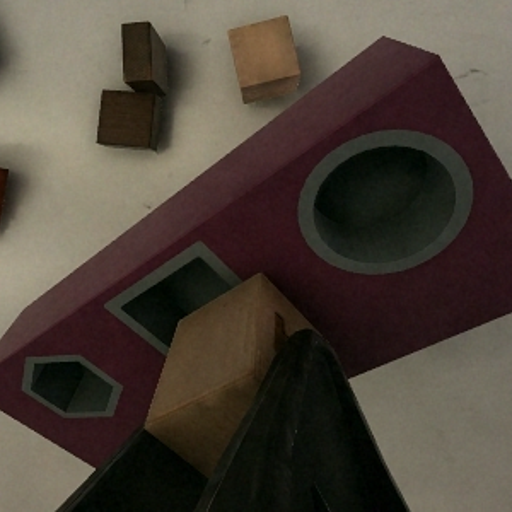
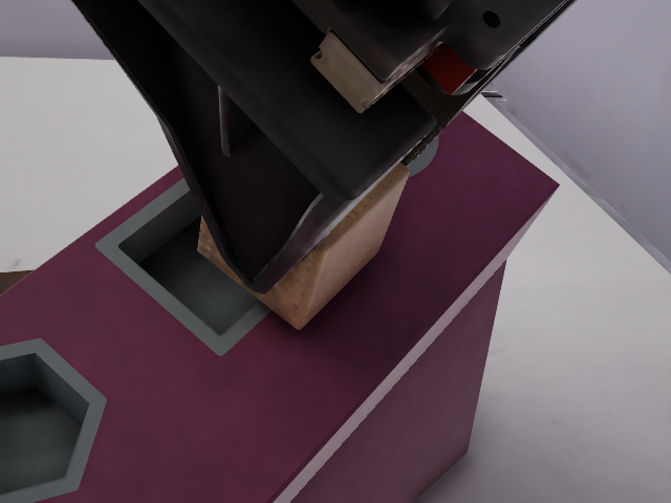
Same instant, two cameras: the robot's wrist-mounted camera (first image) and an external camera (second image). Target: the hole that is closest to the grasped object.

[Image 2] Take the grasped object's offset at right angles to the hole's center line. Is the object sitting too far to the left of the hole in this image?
No
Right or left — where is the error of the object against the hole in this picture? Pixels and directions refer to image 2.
Right
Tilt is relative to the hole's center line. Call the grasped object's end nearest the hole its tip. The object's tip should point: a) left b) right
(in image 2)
a
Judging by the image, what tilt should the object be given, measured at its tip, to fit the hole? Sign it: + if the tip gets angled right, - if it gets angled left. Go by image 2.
-3°
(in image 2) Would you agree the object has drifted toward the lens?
No
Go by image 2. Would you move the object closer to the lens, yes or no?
Yes
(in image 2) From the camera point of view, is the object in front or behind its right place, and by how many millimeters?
Behind, 4 mm
